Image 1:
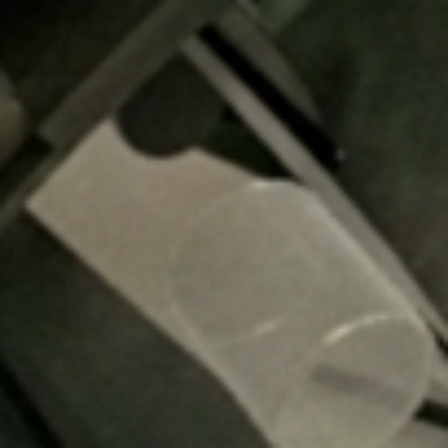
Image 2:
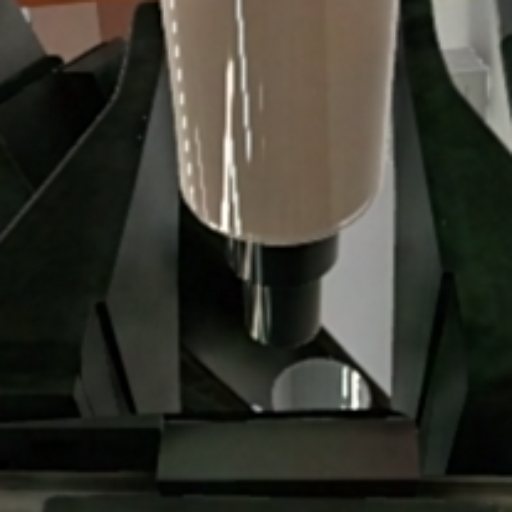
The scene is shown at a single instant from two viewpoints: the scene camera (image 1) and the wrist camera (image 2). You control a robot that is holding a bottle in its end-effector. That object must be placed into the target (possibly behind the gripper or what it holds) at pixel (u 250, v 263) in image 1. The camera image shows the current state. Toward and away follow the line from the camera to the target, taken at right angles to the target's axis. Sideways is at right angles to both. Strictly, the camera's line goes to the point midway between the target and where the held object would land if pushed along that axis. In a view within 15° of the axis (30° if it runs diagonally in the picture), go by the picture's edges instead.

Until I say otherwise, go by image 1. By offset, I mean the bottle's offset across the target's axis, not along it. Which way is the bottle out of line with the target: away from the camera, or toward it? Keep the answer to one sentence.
It is out of line toward the camera.
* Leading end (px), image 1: (174, 110)
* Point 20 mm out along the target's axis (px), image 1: (187, 185)
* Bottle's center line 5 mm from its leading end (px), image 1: (160, 95)
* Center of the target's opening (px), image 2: (320, 395)
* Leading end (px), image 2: (283, 323)
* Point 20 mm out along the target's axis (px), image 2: (323, 338)
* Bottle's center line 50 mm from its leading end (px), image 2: (280, 126)
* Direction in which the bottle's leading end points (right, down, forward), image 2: [0.07, 0.70, 0.71]
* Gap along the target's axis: 25.5 mm
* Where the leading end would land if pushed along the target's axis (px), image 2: (283, 398)
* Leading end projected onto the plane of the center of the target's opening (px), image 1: (255, 201)
